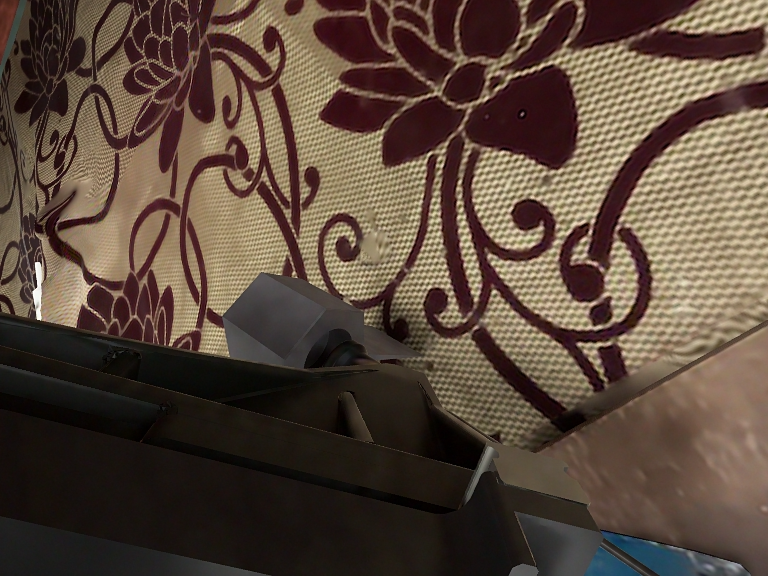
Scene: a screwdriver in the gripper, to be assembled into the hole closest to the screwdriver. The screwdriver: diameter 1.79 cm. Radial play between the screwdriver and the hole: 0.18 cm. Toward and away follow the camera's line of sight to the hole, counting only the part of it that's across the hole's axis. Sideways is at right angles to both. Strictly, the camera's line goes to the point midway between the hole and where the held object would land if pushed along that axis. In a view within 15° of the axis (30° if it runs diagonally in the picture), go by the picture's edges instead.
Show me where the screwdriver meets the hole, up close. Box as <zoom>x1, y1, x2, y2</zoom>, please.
<zoom>270, 290, 380, 400</zoom>
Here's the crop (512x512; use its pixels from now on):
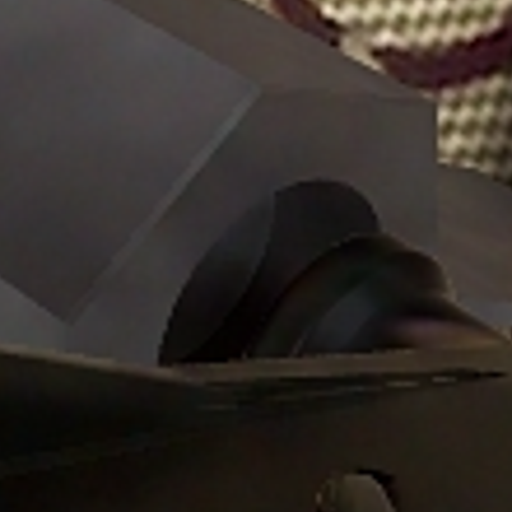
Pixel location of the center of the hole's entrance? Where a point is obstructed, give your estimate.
[274, 319]
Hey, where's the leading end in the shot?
[323, 342]
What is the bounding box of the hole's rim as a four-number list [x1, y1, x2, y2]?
[155, 179, 382, 459]
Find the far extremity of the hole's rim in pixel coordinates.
[346, 365]
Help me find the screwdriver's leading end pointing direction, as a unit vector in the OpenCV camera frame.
[-0.76, -0.40, 0.51]
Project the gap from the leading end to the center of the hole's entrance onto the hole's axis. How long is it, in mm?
5 mm
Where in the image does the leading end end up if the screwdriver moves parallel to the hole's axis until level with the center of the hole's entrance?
[276, 312]
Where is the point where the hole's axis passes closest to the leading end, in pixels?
[320, 349]
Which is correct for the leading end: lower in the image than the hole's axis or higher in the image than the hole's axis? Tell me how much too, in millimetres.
1 mm higher
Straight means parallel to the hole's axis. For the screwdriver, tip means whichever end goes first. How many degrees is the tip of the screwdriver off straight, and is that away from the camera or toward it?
4°, toward the camera
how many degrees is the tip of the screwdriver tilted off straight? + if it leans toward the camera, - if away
+4°
